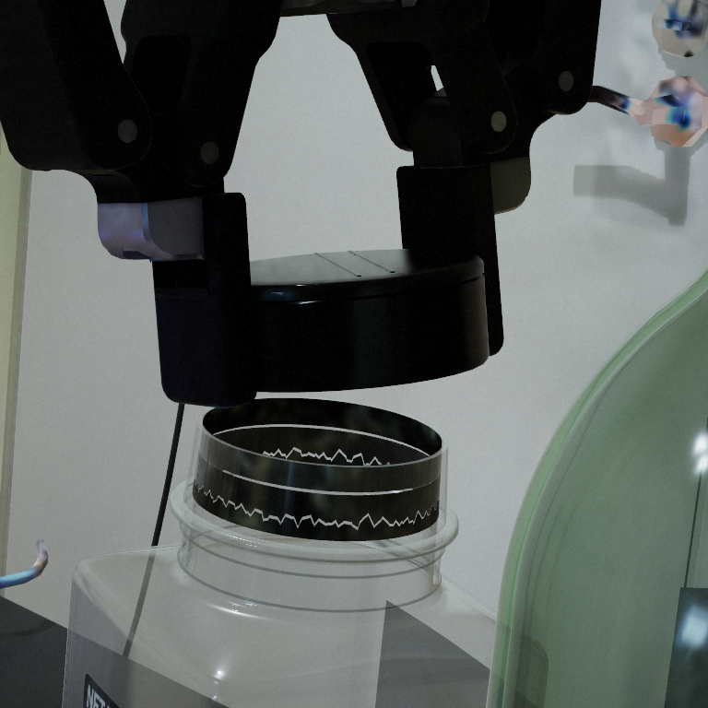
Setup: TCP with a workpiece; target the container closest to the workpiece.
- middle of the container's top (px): [322, 430]
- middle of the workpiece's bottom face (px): [344, 367]
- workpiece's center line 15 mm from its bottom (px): [339, 288]
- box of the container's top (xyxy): [195, 396, 448, 467]
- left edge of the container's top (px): [195, 417]
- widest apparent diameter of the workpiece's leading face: 290 px
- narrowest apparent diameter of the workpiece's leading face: 44 px
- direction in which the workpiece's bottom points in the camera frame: [0.07, 0.99, 0.15]
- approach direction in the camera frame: [-0.10, 0.97, 0.23]
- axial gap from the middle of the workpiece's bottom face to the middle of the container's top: 13.3 mm
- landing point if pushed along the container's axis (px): [337, 435]
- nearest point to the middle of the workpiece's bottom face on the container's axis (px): [329, 362]

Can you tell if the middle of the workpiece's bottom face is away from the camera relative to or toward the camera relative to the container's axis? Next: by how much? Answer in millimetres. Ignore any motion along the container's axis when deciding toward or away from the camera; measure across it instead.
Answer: toward, 2.8 mm

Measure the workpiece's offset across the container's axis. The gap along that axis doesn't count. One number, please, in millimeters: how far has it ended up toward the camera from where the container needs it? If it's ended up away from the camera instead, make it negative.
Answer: +2.8 mm

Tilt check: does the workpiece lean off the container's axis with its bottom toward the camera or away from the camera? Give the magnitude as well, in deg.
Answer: toward, 5 degrees

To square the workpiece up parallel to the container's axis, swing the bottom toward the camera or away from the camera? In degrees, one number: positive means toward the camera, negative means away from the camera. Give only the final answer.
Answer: -5

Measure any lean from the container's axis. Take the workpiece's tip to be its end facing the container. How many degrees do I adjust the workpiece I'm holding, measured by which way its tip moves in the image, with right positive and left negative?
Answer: -10°

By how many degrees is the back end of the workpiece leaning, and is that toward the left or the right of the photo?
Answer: 10°, toward the left.
